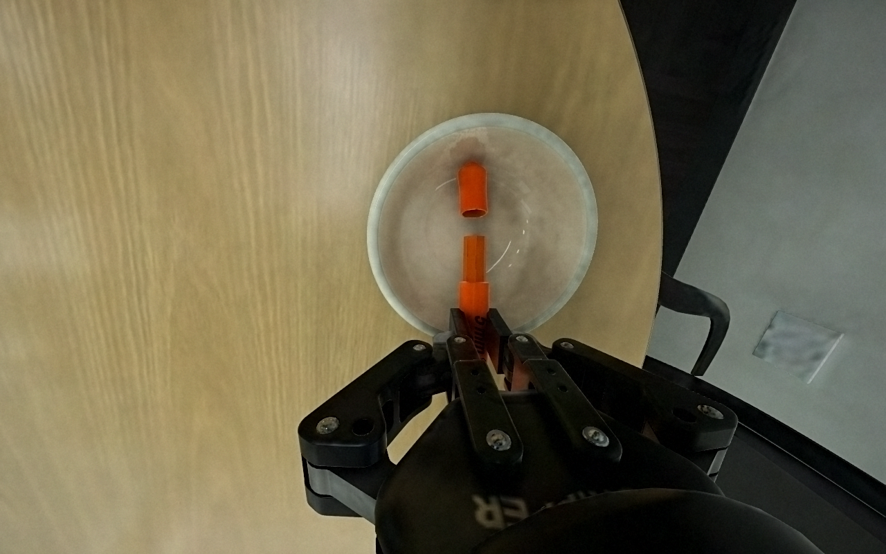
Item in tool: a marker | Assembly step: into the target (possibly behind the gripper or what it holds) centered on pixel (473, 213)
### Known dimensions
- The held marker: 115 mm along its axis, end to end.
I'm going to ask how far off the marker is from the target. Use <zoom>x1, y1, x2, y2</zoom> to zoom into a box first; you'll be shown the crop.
<zoom>390, 180, 540, 330</zoom>
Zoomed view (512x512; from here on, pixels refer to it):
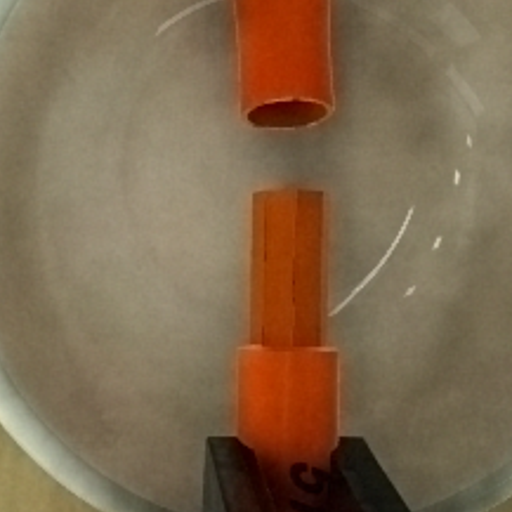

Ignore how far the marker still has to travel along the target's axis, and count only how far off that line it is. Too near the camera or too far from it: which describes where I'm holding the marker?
Too near the camera.

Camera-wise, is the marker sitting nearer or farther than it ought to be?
nearer

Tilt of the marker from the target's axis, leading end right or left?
Right

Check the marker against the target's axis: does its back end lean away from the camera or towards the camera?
Away
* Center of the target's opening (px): (287, 114)
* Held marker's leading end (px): (291, 193)
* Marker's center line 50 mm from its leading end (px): (285, 478)
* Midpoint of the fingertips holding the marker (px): (281, 488)
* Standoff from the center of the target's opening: 18 mm
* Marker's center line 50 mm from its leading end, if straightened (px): (305, 483)
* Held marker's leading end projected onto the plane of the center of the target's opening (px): (286, 95)
